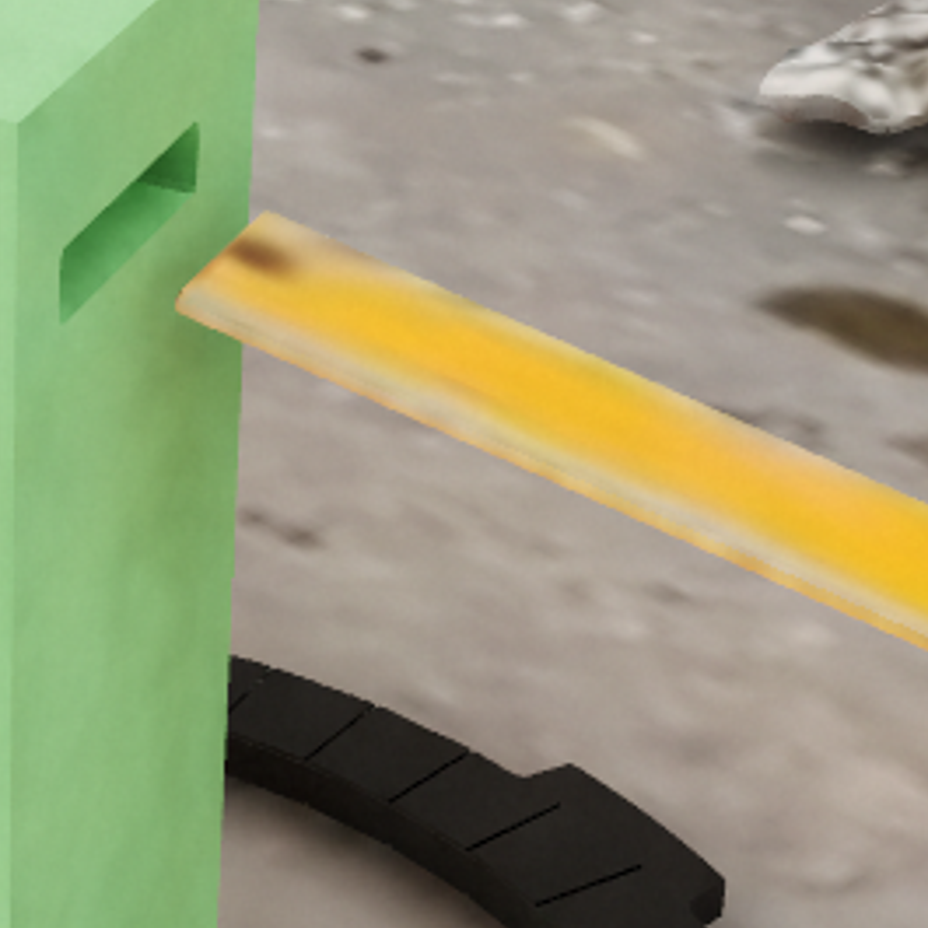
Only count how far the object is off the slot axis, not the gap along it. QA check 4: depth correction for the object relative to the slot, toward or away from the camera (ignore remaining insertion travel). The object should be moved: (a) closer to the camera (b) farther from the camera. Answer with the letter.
a

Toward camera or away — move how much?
3.5 mm toward the camera.

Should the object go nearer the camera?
Yes

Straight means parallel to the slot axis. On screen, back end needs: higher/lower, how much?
Higher, 11°

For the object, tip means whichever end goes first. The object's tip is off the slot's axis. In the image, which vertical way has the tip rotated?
Up

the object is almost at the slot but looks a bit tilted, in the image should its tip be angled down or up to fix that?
its tip should be angled down.

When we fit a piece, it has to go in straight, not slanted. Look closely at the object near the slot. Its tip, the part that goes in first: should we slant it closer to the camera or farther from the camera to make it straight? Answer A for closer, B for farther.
B

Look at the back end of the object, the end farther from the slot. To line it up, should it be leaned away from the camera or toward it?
Toward it

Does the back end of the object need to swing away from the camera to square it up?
No

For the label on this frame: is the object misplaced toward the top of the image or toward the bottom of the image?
Bottom
